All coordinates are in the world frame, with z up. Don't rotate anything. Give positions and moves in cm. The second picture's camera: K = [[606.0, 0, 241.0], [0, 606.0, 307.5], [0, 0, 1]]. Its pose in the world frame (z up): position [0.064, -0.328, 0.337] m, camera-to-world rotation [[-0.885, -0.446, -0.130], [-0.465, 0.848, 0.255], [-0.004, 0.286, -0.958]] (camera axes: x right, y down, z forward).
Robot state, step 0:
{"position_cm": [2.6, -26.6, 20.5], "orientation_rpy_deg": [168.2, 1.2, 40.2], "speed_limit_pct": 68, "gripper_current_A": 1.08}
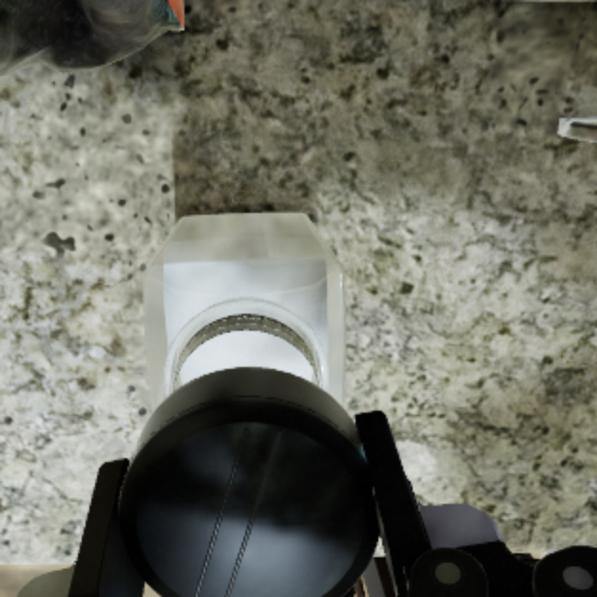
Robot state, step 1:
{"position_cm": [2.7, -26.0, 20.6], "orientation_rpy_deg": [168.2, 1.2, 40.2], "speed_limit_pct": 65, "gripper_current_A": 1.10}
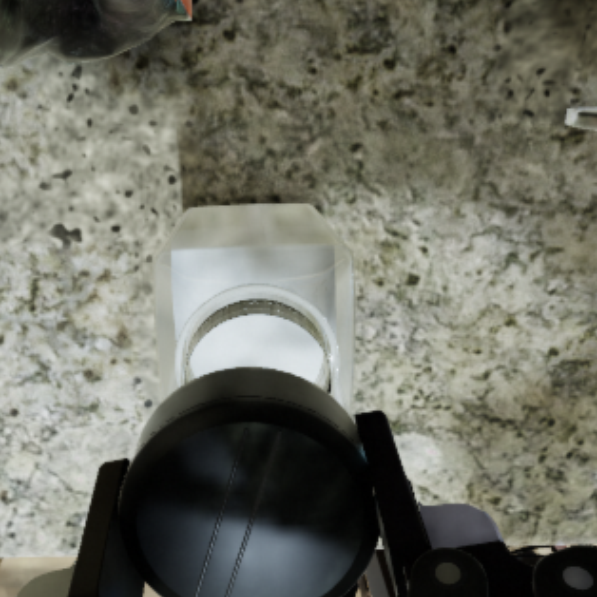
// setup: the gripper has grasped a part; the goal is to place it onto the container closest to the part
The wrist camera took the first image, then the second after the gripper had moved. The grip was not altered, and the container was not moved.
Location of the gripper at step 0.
[2.6, -26.6, 20.5]
